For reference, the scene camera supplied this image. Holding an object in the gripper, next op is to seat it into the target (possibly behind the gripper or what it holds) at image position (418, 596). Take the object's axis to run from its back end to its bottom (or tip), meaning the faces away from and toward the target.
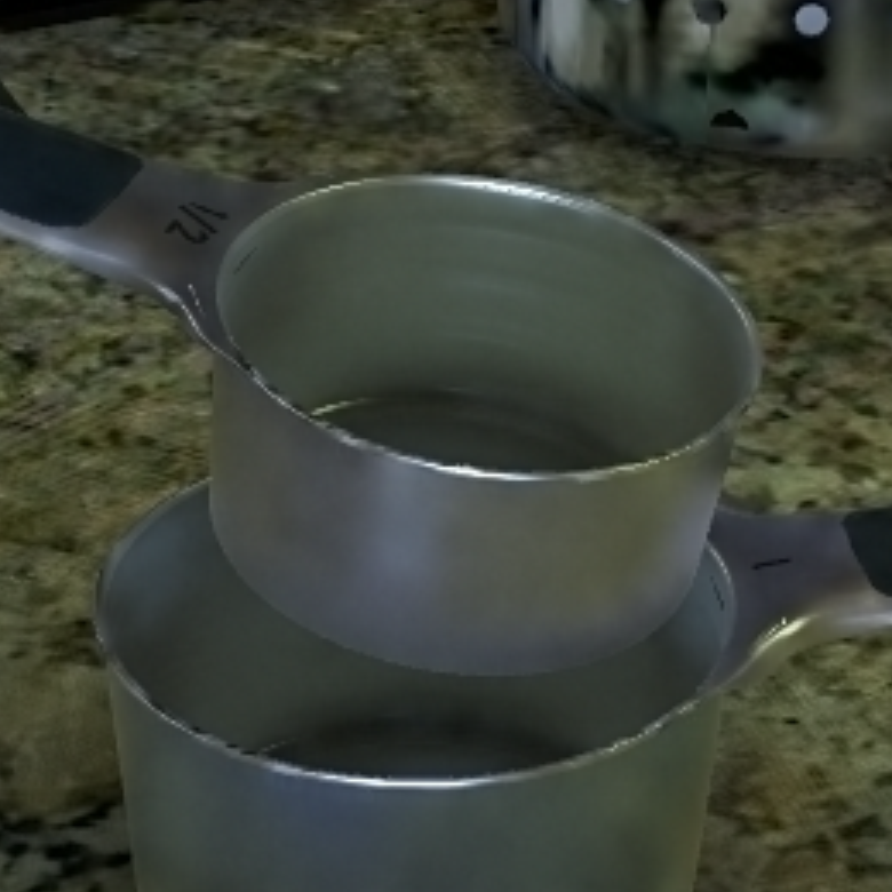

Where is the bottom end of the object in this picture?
[452, 534]
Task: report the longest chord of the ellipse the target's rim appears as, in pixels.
625 px
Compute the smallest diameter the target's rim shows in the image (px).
336 px
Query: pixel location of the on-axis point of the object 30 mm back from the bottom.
[483, 346]
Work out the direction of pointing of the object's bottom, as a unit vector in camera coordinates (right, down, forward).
[-0.15, 0.86, 0.49]
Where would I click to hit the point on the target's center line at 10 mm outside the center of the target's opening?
[419, 532]
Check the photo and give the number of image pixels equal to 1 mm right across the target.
7.5
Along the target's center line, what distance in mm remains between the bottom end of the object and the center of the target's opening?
7.0 mm
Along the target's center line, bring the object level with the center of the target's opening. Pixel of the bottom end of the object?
[452, 578]
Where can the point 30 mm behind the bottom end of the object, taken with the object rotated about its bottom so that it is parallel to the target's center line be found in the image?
[456, 338]
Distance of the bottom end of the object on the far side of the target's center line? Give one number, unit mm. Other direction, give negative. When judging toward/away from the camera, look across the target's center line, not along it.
4.7
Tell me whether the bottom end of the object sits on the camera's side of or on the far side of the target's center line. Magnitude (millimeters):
far side, 4.7 mm
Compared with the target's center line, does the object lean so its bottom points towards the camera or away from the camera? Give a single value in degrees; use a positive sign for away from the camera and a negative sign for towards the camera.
3.4
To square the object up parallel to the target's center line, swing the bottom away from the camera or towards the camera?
towards
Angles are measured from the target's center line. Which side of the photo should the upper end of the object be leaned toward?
The left.
